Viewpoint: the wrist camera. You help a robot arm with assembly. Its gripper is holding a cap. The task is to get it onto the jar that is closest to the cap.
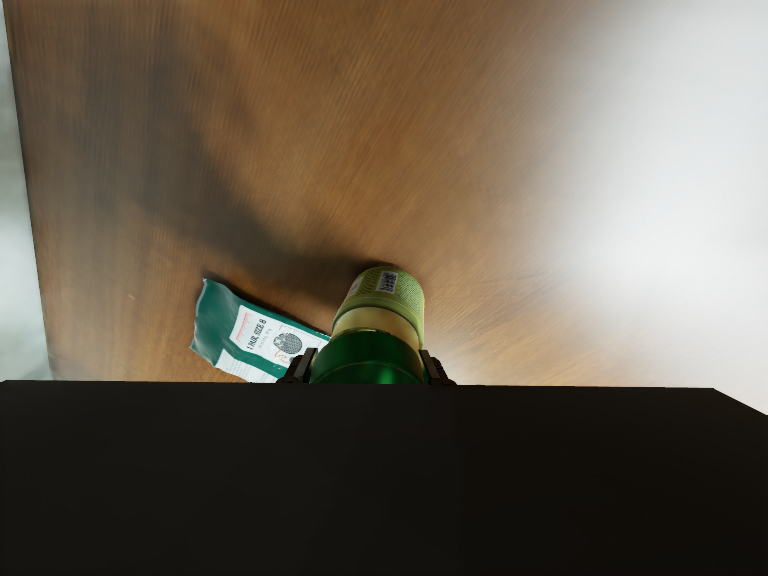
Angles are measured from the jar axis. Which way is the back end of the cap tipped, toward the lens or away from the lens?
Toward the lens
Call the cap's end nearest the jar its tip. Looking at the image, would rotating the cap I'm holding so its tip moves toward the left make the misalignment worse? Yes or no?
Yes
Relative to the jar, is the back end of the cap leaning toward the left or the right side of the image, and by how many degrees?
Toward the right side, 10.5 degrees
